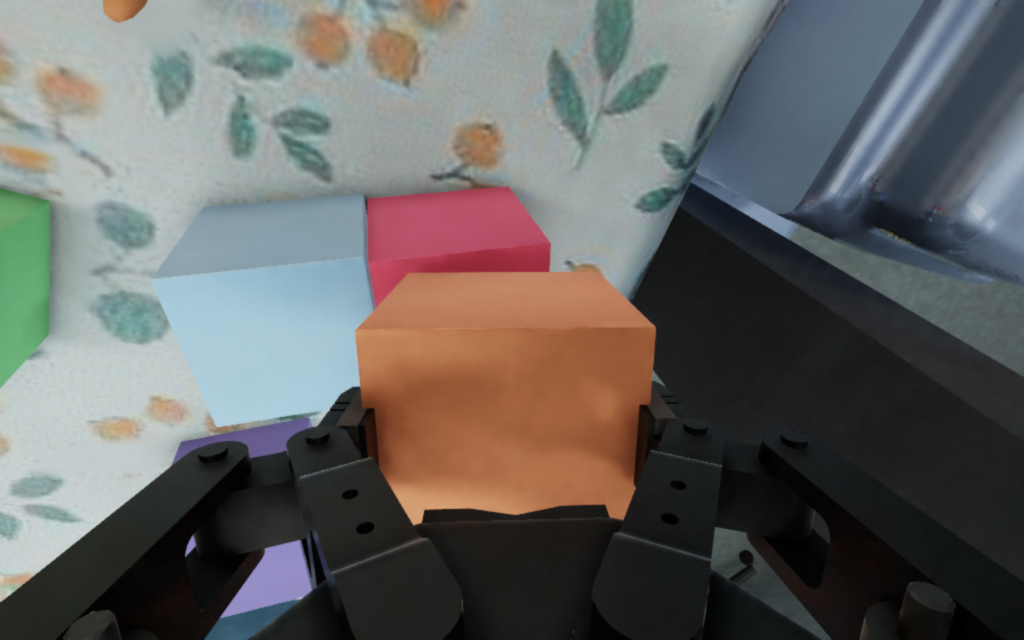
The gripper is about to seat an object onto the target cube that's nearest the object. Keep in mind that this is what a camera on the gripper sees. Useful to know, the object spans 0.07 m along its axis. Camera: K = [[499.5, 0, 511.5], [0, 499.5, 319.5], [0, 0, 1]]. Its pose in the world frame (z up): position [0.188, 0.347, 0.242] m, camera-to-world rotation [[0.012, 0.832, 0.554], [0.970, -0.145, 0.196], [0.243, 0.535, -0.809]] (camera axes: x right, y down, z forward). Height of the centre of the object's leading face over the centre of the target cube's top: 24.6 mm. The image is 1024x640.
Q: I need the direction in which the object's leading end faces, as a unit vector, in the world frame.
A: [0.30, 0.20, -0.93]
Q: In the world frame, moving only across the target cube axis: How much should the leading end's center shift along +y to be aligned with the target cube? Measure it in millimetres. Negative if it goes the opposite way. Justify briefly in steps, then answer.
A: Move right ≈ -9.4 mm, along [-0.23, 0.97, 0.00]
Move farther from the camera ≈ -3.2 mm, along [0.97, 0.23, 0.00]
y: -9.4 × 0.97 + -3.2 × 0.23 = -9.9 mm
Answer: -9.9
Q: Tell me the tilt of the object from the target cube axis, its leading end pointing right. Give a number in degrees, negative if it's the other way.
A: 7
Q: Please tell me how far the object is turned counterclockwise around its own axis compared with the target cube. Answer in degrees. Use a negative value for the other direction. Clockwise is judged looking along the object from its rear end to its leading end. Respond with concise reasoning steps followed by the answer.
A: Across its leading end, its midline runs from [413, 362] to [594, 360]
Matched to the target cube, that would run from [413, 366] to [594, 357]
So it's rolled about 2° clockwise
Answer: -2
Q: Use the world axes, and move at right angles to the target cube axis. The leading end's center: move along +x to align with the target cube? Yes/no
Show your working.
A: Move right ≈ -9.4 mm, along [-0.23, 0.97, 0.00]
Move farther from the camera ≈ -3.2 mm, along [0.97, 0.23, 0.00]
x: -9.4 × -0.23 + -3.2 × 0.97 = -0.9 mm
Answer: No
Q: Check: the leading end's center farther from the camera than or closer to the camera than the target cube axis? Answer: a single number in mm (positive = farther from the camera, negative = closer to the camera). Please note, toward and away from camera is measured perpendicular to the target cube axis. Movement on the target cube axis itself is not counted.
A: 3.2
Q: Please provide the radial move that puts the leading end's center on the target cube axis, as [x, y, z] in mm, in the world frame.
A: [-1.0, -9.9, 0.0]
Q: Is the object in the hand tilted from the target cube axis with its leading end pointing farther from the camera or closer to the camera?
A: Farther
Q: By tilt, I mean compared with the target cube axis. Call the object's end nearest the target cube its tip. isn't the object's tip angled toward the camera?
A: no
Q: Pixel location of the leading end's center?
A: [504, 361]
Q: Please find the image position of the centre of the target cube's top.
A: [467, 328]
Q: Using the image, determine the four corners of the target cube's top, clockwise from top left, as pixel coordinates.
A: [367, 261], [552, 241], [545, 379], [393, 405]
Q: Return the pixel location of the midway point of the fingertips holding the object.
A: [504, 398]
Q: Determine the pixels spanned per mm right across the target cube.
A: 2.4
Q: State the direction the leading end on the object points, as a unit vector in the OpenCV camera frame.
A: [-0.03, -0.28, 0.96]
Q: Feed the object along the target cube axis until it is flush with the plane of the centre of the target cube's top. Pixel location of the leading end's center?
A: [490, 326]
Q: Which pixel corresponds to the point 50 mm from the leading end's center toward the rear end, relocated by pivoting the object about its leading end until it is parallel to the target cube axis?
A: [542, 460]
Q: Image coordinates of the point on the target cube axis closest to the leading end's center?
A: [479, 363]
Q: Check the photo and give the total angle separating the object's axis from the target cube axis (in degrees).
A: 21°
